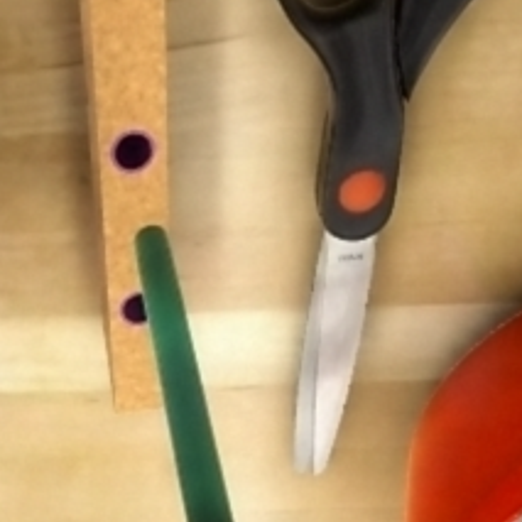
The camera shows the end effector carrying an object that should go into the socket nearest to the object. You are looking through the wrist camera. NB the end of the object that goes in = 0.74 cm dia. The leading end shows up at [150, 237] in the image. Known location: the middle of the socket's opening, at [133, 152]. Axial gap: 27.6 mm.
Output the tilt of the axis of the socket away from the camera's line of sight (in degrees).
30.5°
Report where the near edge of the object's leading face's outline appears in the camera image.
[147, 221]
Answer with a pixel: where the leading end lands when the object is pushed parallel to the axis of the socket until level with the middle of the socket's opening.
[136, 163]
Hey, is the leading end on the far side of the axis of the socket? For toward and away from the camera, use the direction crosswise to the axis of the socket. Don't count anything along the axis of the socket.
Yes
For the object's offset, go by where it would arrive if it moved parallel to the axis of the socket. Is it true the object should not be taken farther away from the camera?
Yes
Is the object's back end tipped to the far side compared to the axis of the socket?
No
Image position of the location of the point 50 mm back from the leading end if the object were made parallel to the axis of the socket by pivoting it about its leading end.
[180, 399]
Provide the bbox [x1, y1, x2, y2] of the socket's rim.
[114, 133, 151, 169]
